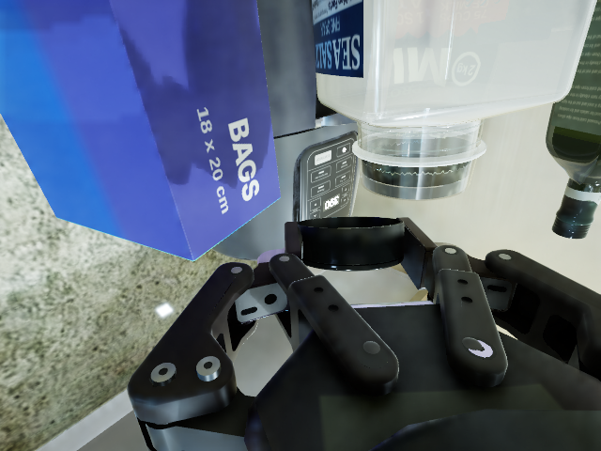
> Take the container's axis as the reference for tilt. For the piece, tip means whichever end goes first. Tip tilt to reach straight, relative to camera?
22° toward the camera.
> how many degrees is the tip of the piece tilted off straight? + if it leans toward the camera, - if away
-22°
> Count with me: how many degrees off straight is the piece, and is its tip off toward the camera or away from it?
22 degrees, away from the camera.
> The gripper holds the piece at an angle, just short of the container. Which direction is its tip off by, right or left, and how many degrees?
Left, 2 degrees
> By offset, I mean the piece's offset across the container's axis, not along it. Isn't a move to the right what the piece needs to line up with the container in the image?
Yes
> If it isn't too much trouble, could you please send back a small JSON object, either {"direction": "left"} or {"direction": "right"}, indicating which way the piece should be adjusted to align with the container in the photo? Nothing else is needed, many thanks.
{"direction": "right"}
